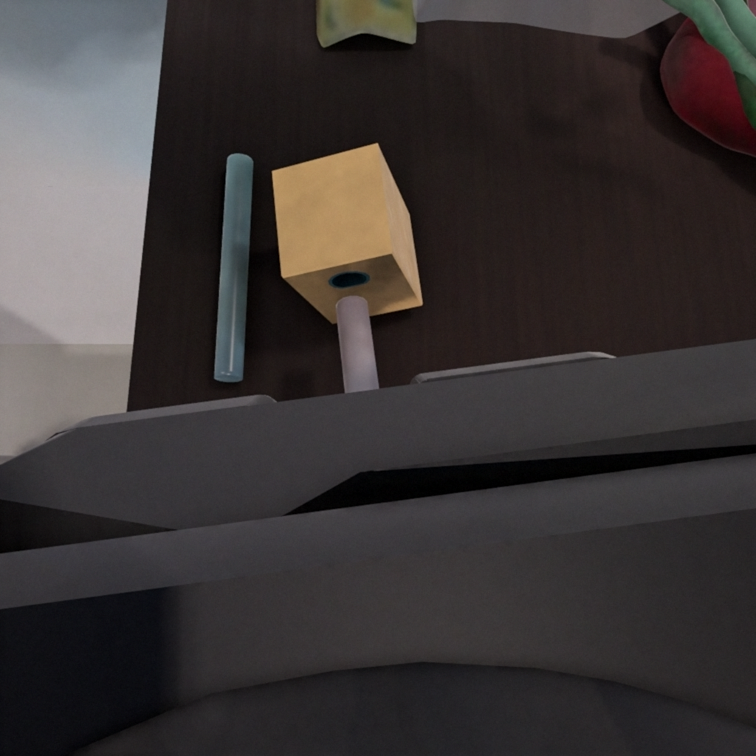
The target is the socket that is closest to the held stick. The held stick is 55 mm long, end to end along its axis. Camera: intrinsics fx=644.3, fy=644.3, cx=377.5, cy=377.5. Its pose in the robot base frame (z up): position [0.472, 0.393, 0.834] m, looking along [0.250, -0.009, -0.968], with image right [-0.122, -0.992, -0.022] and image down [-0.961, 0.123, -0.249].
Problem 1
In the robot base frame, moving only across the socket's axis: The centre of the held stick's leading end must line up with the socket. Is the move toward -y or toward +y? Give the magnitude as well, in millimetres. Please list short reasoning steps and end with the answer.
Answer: Move to the right ≈ 0.1 mm, along [0.00, -1.00, -0.02]
Move away from the viewer ≈ 1.6 mm, along [0.00, 0.02, -1.00]
y: 0.1 × -1.0 + 1.6 × 0.02 = -0.1 mm
So: 0.1 mm -y
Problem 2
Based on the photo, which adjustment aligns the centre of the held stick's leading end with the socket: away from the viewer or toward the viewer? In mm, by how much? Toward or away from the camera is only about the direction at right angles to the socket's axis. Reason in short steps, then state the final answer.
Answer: Leading end at [351, 305], socket at [349, 280]
Gap along the axis ≈ 7.2 mm
Pushed straight in, it lands at [348, 277]
Its miss has a component of 2.7 px toward the viewer
Scale that way ≈ 1.66 px/mm
Offset = 2.7 / 1.66 = 1.6 mm
So: 1.6 mm away
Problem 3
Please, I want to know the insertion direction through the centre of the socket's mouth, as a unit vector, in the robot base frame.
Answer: [1.00, 0.00, 0.00]
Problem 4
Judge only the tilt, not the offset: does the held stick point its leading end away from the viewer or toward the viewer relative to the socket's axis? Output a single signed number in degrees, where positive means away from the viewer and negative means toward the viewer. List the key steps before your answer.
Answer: If it were straight, the held stick would be seen about 69° from end-on
It's seen about 54° from end-on
Its rear end leans 69 - 54 = 15° toward the viewer, so its leading end points away from the viewer
So: 15
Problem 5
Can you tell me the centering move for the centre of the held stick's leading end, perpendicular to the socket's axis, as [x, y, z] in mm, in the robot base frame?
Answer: [0.0, -0.1, -1.6]
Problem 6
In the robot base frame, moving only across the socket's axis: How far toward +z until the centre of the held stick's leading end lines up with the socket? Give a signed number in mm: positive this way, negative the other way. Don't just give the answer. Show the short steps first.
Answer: Move to the right ≈ 0.1 mm, along [0.00, -1.00, -0.02]
Move away from the viewer ≈ 1.6 mm, along [0.00, 0.02, -1.00]
z: 0.1 × -0.02 + 1.6 × -1.0 = -1.6 mm
So: -1.6
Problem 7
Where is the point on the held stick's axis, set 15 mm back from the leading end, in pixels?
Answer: [358, 358]
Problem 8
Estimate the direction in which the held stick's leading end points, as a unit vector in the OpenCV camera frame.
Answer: [-0.12, -0.87, 0.48]
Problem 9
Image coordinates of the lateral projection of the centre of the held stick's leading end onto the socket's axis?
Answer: [352, 307]
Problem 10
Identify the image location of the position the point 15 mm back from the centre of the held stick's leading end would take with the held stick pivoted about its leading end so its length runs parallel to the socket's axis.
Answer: [358, 365]
